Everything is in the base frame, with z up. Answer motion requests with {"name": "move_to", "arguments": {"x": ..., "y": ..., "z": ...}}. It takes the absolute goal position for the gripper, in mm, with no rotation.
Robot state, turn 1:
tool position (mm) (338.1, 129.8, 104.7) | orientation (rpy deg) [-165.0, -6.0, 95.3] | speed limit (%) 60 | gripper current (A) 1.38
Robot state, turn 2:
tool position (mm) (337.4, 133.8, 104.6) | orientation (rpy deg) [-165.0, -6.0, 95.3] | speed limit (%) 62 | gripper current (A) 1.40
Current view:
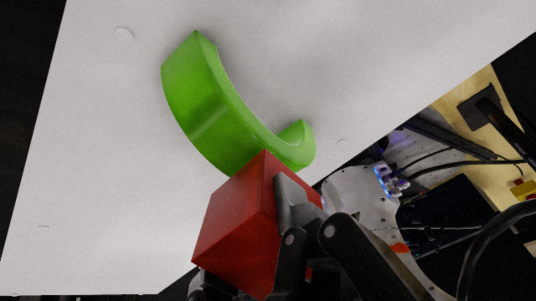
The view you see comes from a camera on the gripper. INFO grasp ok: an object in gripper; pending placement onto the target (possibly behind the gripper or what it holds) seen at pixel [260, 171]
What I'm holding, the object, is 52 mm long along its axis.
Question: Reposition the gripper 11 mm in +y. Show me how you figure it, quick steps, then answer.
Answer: Now at (337.4, 133.8, 104.6)
Move by (0.0, 11.0, 0.0)
x: 337.4 + 0.0 = 337.4
y: 133.8 + 11.0 = 144.8
z: 104.6 + 0.0 = 104.6
So: {"name": "move_to", "arguments": {"x": 337.4, "y": 144.8, "z": 104.6}}

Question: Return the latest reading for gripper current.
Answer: 1.40 A

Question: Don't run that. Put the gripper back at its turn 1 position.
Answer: {"name": "move_to", "arguments": {"x": 338.1, "y": 129.8, "z": 104.7}}
